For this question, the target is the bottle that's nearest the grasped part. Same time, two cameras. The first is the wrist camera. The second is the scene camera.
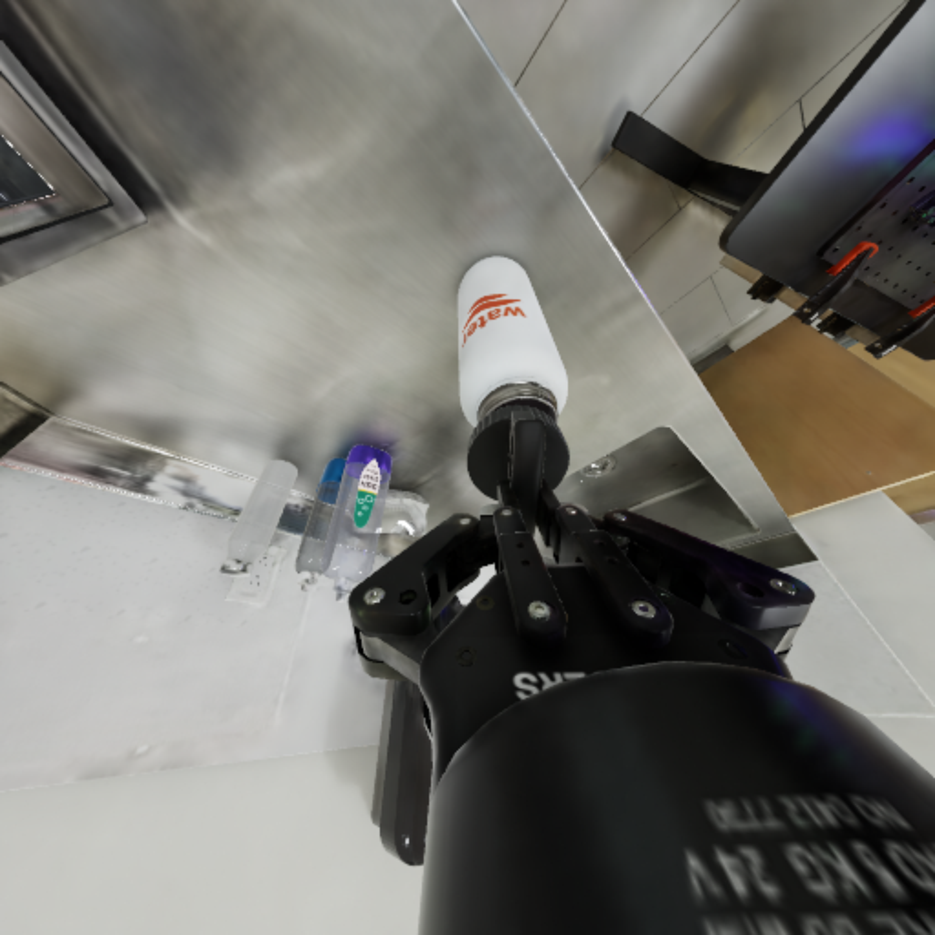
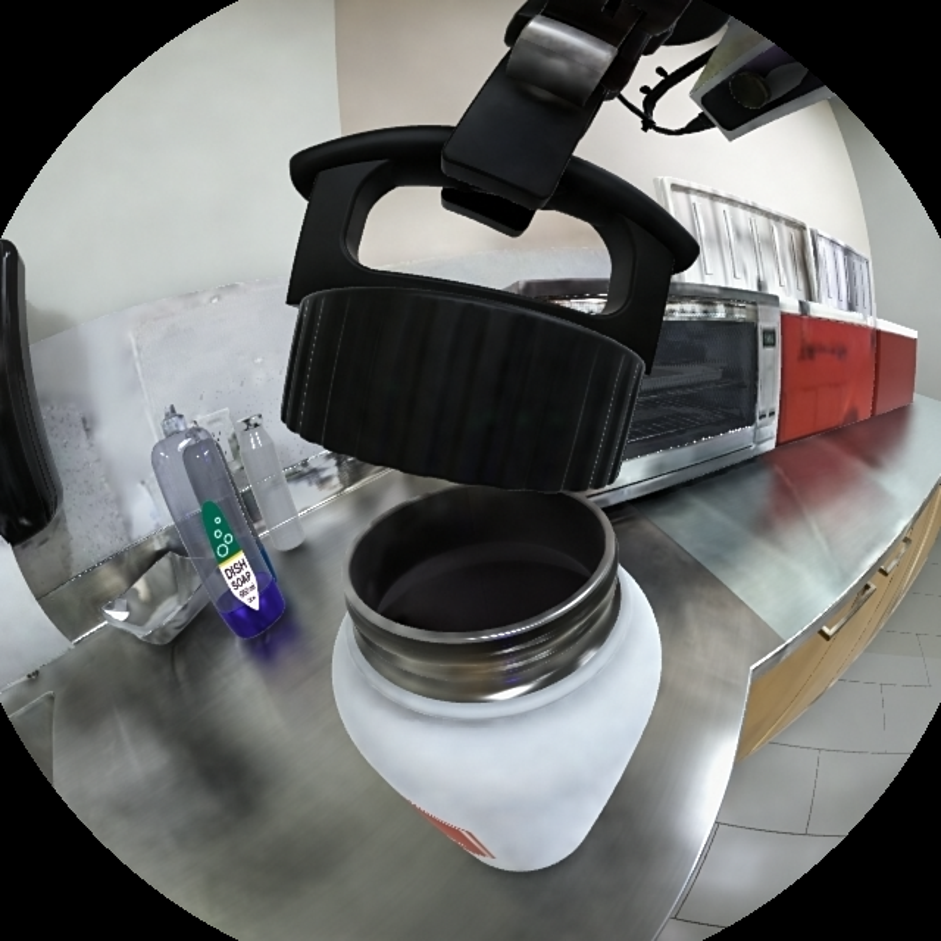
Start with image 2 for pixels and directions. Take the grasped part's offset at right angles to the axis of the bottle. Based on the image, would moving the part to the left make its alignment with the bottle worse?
Yes
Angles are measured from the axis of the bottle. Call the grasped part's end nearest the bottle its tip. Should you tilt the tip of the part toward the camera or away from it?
away
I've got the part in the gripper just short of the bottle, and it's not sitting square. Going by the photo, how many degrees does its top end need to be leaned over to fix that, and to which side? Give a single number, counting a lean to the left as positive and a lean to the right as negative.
20°
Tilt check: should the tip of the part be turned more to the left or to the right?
right
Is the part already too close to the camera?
No
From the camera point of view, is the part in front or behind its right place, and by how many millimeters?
Behind, 6 mm
